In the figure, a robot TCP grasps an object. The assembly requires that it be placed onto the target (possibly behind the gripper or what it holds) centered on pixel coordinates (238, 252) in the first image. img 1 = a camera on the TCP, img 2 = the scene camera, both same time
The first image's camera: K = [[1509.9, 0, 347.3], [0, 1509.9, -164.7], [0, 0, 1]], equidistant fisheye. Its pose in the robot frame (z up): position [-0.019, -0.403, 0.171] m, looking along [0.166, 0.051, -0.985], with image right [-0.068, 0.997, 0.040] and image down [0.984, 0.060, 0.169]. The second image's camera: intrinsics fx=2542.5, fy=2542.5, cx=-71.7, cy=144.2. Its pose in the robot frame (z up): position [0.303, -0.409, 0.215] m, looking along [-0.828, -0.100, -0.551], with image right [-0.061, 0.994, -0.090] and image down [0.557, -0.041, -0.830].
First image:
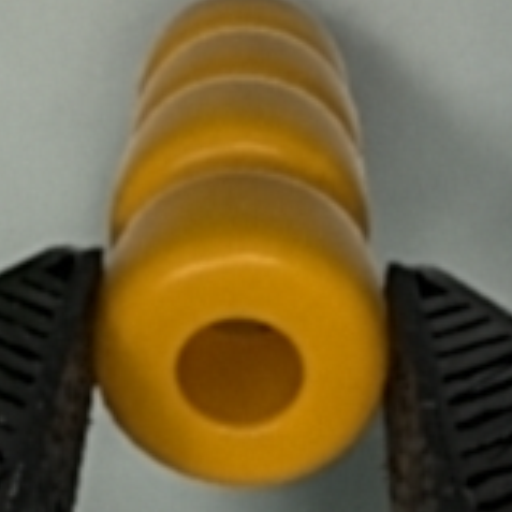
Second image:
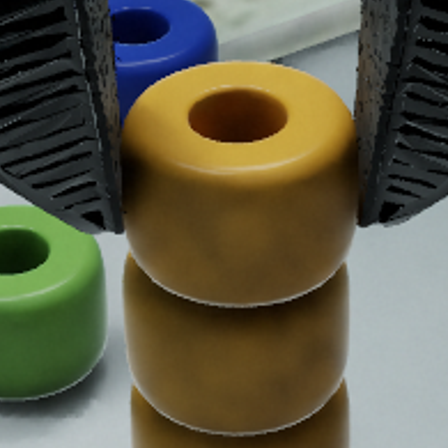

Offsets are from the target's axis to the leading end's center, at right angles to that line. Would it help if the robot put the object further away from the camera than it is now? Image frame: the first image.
No
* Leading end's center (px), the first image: (243, 284)
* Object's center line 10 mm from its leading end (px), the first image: (241, 329)
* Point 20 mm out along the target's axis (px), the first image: (232, 345)
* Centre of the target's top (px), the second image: (234, 250)
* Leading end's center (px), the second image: (240, 247)
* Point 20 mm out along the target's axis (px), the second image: (230, 114)
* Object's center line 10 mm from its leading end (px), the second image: (239, 178)
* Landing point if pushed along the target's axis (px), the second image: (240, 262)
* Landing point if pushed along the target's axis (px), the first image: (243, 274)
